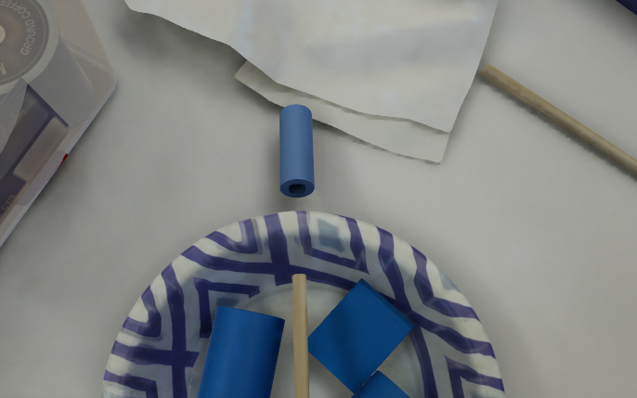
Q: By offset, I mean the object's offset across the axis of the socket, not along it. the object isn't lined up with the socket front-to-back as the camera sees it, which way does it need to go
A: back, away from the camera
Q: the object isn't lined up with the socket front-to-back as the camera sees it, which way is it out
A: forward, toward the camera
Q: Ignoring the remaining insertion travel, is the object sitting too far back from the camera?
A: No.
